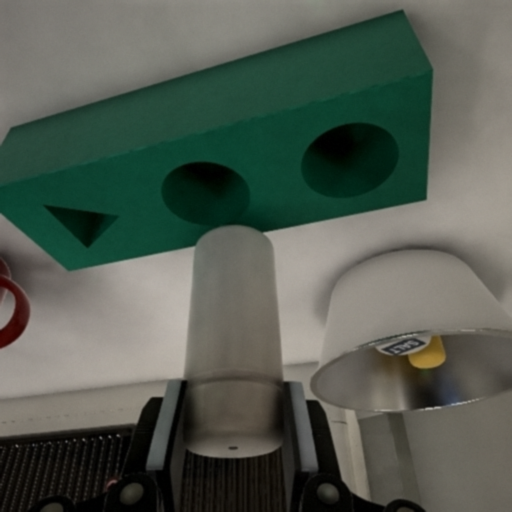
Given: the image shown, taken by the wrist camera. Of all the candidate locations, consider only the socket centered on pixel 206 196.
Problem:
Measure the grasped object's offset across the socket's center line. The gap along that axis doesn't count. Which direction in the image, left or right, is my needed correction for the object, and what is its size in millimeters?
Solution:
Left, 14.2 mm
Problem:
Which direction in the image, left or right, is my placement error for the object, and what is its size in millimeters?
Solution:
Right, 14.2 mm
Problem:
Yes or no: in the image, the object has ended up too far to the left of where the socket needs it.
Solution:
No
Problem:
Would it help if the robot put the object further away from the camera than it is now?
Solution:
No
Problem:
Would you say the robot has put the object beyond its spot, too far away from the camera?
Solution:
Yes
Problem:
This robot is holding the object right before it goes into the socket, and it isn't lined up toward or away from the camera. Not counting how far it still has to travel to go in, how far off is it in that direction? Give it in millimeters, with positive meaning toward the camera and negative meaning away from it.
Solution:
-20.5 mm
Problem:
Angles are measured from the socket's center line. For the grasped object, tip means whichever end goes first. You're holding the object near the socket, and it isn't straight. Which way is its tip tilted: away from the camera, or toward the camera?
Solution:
away
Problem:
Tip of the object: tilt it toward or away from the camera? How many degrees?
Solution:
Toward, 2°
